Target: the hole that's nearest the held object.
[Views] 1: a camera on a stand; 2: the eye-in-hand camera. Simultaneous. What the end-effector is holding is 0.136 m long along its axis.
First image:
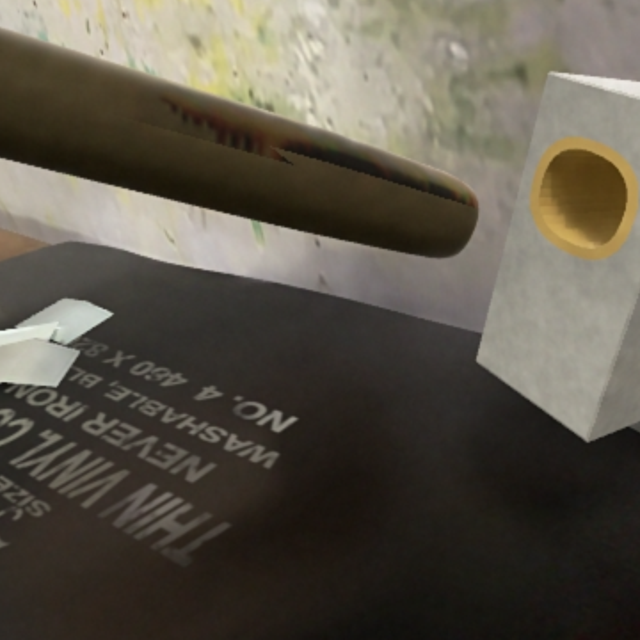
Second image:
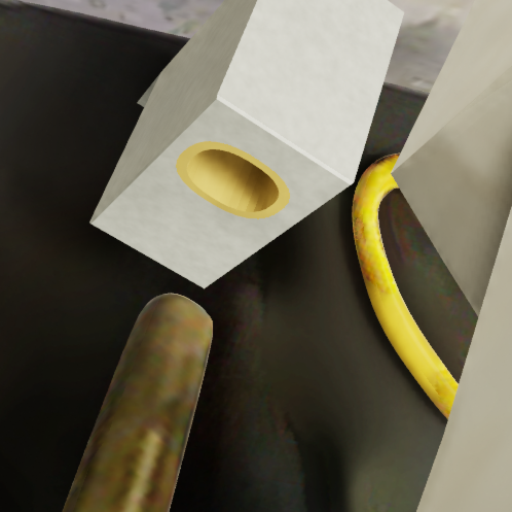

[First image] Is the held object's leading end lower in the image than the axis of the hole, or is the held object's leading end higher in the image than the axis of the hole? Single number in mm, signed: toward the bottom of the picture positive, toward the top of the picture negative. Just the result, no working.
+2

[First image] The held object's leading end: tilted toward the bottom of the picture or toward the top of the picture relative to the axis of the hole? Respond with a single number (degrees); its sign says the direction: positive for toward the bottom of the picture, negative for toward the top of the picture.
+14

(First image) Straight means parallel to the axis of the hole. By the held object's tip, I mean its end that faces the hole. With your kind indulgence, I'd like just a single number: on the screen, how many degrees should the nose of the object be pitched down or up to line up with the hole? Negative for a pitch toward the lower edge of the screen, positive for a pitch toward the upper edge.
+14°

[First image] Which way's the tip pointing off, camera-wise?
Away from the camera.

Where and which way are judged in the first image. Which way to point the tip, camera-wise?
Toward the camera.
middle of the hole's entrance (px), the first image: (580,198)
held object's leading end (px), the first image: (454,219)
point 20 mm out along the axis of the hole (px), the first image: (491,203)
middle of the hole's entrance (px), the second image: (232,181)
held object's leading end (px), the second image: (179,312)
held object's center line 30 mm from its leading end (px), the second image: (130,465)
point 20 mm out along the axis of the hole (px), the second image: (196,274)
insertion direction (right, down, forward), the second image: [0.26, -0.78, 0.57]
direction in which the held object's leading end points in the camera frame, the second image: [0.15, -0.64, 0.75]
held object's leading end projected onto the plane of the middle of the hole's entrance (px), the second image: (228,186)
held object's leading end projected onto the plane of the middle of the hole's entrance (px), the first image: (578,210)
